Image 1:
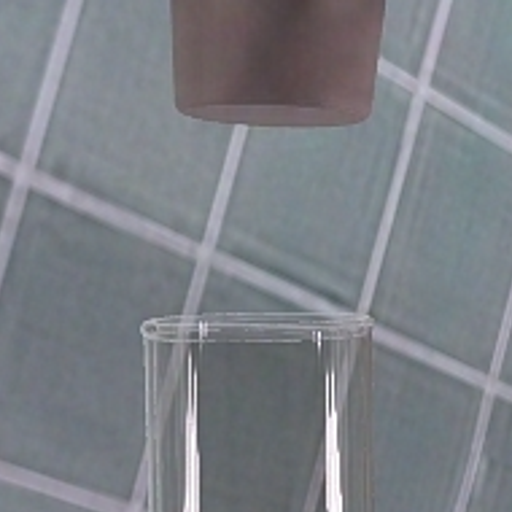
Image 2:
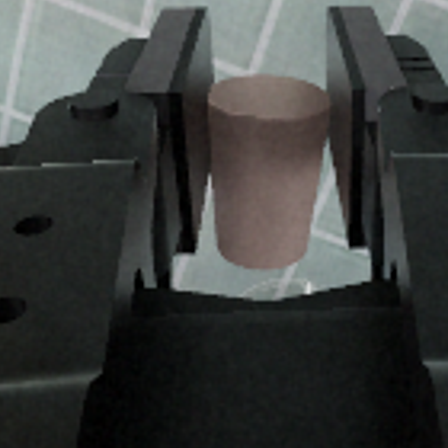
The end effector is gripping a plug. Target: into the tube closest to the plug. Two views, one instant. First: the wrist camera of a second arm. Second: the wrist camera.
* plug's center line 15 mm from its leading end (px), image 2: (265, 167)
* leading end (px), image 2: (262, 246)

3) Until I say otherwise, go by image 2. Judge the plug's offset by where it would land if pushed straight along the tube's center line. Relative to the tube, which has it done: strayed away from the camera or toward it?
toward

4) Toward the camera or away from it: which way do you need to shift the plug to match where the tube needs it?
Away
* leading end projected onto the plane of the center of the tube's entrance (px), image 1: (276, 323)
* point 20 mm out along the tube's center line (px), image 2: (283, 211)
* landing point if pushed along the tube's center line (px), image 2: (266, 324)
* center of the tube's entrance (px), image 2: (287, 306)

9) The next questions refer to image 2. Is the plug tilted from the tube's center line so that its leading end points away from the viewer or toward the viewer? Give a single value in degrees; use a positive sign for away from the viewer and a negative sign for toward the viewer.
1

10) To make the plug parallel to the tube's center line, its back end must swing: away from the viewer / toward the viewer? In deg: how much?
1° away
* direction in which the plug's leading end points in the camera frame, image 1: [-0.04, 0.99, 0.10]
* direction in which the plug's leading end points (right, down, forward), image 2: [-0.08, 0.90, 0.44]
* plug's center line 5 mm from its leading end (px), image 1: (275, 51)
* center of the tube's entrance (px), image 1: (257, 319)

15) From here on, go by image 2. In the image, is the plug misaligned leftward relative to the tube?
Yes
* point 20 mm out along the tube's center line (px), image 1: (252, 73)
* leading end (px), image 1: (272, 117)

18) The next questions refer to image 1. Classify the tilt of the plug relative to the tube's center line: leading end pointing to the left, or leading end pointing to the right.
left

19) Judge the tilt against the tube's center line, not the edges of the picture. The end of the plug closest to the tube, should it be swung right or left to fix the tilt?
It should be swung right.
